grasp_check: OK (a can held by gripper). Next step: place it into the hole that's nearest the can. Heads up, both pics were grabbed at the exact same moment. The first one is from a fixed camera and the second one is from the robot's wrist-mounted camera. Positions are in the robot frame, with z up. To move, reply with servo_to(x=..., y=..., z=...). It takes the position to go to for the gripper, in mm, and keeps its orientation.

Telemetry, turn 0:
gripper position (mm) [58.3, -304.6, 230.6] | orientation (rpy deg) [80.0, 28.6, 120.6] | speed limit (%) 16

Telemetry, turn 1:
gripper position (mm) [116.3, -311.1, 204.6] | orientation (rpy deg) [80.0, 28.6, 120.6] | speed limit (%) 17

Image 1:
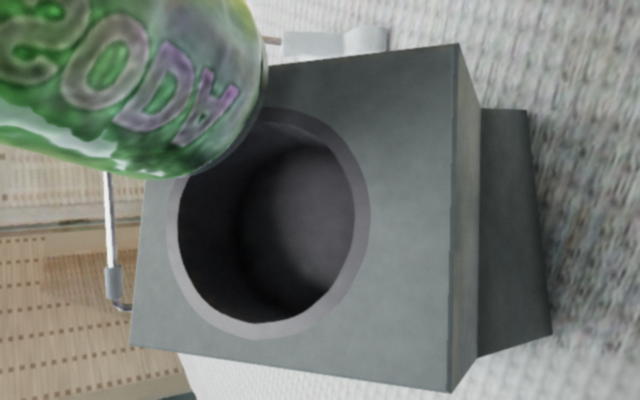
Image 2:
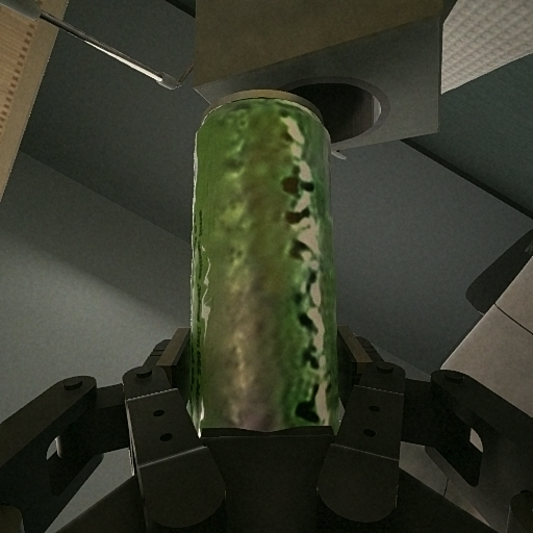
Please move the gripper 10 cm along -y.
servo_to(x=116.3, y=-411.1, z=204.6)

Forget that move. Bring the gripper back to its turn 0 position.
servo_to(x=58.3, y=-304.6, z=230.6)
